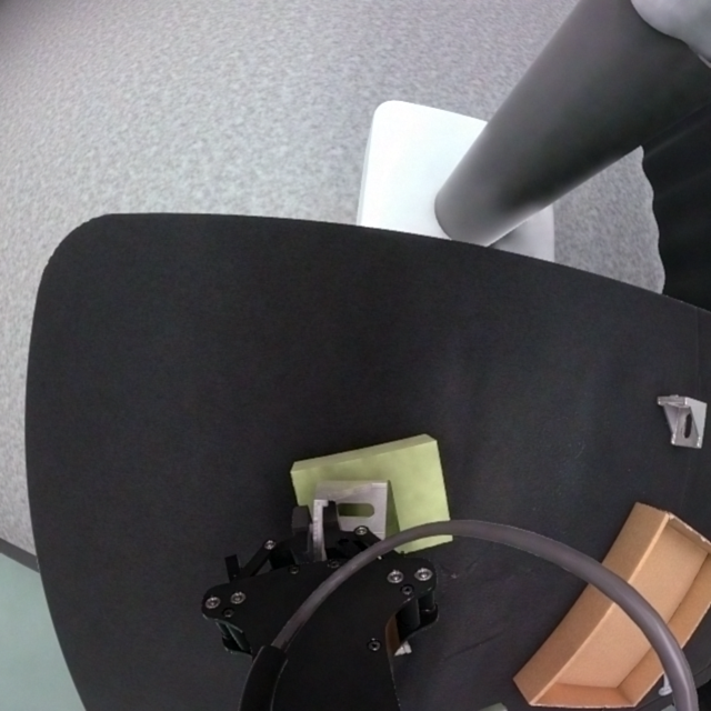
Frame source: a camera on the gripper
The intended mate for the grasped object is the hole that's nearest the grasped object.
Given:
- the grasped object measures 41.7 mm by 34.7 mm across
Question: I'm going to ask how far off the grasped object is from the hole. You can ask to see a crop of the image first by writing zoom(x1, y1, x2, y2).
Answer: zoom(290, 440, 470, 620)
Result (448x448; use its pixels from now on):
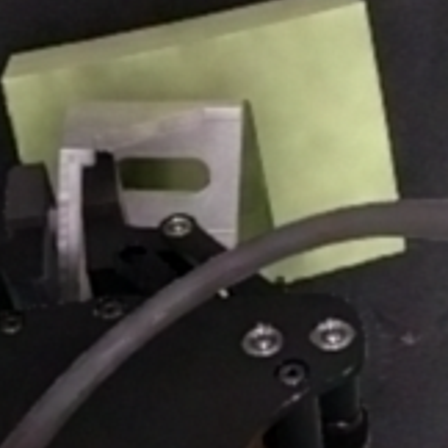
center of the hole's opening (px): (174, 188)
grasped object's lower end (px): (150, 167)
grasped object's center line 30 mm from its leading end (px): (156, 214)
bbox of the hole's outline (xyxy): [67, 98, 276, 270]
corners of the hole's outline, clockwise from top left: (67, 136), (249, 98), (276, 233), (101, 270)
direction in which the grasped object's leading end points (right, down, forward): [-0.06, 0.08, 1.00]
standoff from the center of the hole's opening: 3 mm
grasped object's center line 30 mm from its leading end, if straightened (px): (157, 217)
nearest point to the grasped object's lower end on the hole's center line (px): (175, 192)
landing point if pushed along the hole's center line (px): (149, 163)
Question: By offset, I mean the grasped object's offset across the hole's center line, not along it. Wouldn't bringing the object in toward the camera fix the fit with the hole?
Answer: No
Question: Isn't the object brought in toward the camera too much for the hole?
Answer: Yes
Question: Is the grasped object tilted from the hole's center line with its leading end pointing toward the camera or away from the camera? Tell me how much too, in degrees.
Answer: away, 1 deg
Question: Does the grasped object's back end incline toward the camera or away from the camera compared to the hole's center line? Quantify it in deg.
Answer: toward, 1 deg
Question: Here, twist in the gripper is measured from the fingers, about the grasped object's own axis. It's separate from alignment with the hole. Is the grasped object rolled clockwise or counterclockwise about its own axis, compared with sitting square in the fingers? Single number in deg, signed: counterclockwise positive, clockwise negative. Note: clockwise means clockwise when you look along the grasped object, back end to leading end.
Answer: -12
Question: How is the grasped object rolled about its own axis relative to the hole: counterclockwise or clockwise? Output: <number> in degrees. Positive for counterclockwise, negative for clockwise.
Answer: -13
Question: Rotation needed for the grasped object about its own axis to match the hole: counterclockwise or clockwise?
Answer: counterclockwise
